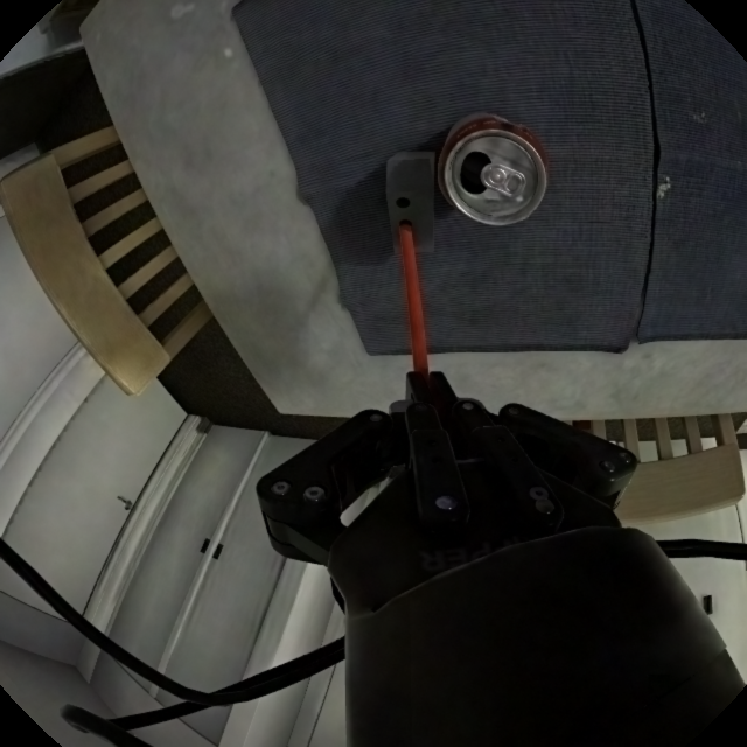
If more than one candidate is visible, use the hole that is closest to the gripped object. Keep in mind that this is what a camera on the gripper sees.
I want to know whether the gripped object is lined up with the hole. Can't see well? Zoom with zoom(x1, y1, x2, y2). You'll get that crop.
zoom(340, 160, 460, 280)
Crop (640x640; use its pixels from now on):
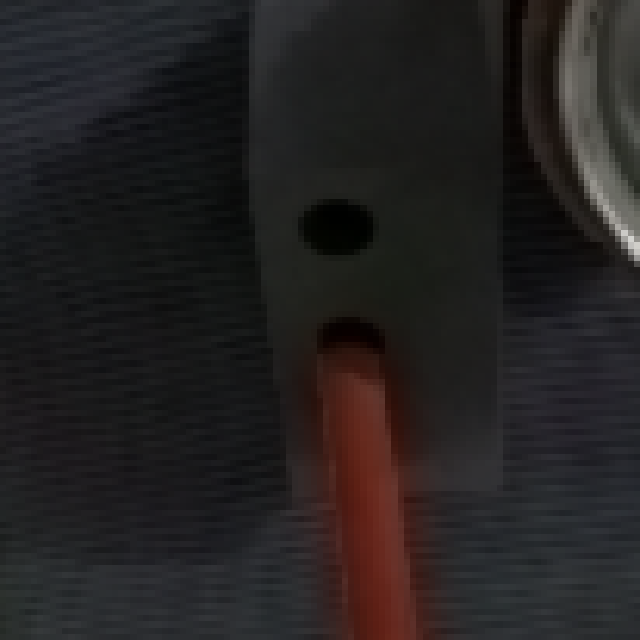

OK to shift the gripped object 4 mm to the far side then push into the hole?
No. Swing the gripped object's back end 5 deg left, pivoting on its leading end. Then make that move, and guide it straight in.

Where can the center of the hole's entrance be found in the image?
[349, 343]

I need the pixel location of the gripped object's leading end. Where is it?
[347, 359]

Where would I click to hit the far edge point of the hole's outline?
[349, 368]

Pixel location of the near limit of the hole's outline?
[348, 318]

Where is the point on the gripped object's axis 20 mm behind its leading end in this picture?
[361, 464]

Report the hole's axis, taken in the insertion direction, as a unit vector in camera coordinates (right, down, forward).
[0.05, -0.93, 0.35]

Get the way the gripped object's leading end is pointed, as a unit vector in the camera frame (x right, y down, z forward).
[-0.03, -0.93, 0.37]

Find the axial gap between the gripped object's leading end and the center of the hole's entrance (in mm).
8 mm

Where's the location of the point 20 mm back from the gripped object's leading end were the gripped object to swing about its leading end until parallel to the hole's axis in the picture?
[348, 466]

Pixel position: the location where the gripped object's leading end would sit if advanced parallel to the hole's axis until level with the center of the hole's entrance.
[347, 320]
